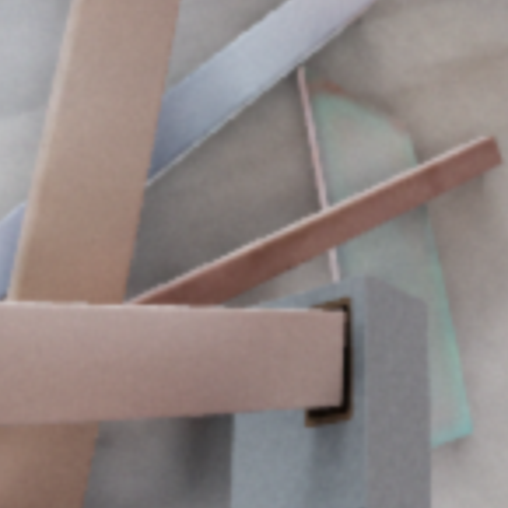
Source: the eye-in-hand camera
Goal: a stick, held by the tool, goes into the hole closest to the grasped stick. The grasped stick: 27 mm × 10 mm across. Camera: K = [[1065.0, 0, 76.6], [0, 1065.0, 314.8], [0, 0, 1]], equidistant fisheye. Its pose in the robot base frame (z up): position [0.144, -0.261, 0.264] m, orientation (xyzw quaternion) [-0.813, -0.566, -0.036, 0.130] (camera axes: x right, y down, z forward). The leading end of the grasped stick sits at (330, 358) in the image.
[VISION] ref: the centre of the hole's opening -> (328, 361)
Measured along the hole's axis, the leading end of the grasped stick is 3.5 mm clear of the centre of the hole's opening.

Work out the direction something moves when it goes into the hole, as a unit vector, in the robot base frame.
[0.46, 0.77, -0.44]
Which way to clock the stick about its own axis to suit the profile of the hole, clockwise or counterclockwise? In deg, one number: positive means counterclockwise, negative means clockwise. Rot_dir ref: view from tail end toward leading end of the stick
+14
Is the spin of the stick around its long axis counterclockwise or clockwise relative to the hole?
Clockwise
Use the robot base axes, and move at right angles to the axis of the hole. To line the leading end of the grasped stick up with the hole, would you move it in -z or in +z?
-z
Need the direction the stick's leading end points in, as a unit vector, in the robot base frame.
[0.25, 0.88, -0.39]
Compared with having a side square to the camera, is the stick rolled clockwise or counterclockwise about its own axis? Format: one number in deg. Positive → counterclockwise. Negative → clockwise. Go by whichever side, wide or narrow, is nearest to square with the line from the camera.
-4
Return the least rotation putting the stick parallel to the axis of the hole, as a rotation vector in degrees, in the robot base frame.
[-5, -4, -12]
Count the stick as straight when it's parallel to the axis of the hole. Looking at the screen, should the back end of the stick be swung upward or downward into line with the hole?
upward
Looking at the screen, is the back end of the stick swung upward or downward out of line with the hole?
downward
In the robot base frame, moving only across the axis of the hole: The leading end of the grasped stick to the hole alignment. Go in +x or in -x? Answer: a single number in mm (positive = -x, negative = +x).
+1
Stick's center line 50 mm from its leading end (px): (200, 360)
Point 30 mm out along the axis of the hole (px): (260, 337)
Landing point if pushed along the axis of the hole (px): (337, 360)
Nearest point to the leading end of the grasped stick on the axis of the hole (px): (321, 359)
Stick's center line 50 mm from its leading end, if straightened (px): (208, 314)
